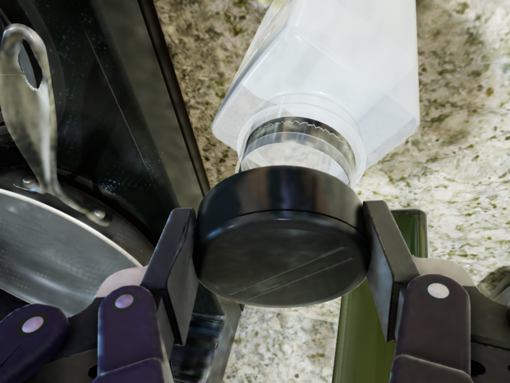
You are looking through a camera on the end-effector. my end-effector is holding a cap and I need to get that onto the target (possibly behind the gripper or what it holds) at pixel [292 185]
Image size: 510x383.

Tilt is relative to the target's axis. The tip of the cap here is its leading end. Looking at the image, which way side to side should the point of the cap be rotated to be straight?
Right
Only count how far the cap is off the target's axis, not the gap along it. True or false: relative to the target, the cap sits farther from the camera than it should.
False
